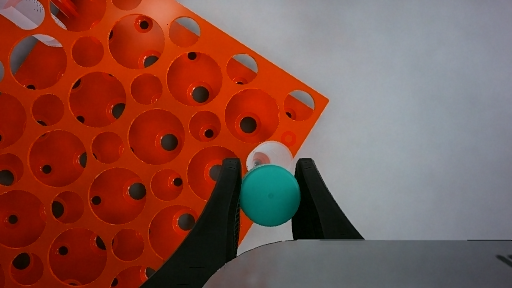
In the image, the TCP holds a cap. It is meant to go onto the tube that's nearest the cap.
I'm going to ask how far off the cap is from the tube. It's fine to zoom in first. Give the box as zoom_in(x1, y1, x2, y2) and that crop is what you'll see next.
zoom_in(160, 100, 340, 280)
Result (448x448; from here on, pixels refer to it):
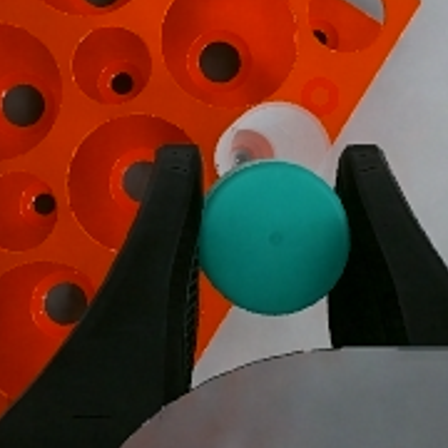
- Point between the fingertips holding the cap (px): (265, 185)
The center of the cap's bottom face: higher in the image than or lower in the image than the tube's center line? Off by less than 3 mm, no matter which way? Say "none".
Lower
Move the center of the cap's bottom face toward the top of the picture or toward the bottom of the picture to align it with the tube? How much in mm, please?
Up, 11 mm
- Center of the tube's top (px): (278, 155)
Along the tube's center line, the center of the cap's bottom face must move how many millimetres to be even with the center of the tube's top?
Hard to tell when looking along the axis: roughly 3 to 21 mm. A look from the side would help.
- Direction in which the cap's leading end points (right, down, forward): [-0.04, 0.06, 1.00]
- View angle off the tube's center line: 5.5 deg
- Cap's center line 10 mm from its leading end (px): (274, 238)
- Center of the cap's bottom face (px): (269, 234)
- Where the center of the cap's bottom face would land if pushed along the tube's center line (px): (259, 228)
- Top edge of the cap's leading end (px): (269, 158)
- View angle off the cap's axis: 5.0 deg
